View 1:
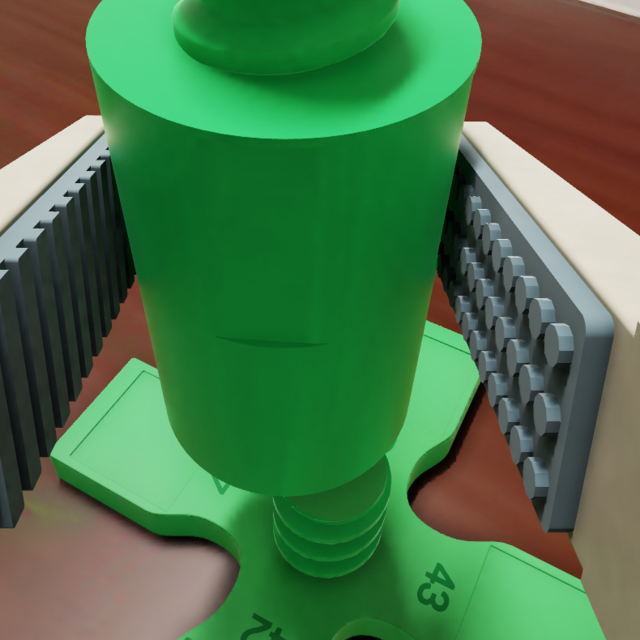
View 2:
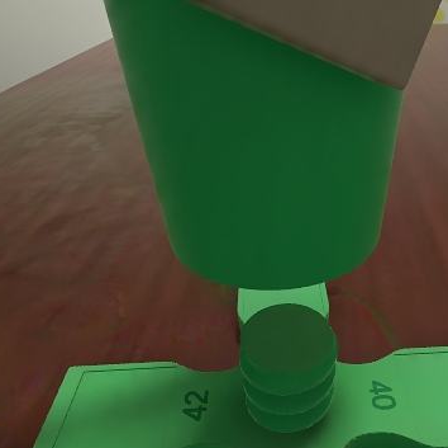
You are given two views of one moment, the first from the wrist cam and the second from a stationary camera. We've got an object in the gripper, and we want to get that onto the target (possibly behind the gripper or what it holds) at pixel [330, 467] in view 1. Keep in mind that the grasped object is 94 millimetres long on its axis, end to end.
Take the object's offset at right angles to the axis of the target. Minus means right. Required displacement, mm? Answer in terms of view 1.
-8.5 mm

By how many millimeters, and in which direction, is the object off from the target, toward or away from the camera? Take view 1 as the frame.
2.4 mm away from the camera

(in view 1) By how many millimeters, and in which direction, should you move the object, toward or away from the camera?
2.4 mm toward the camera
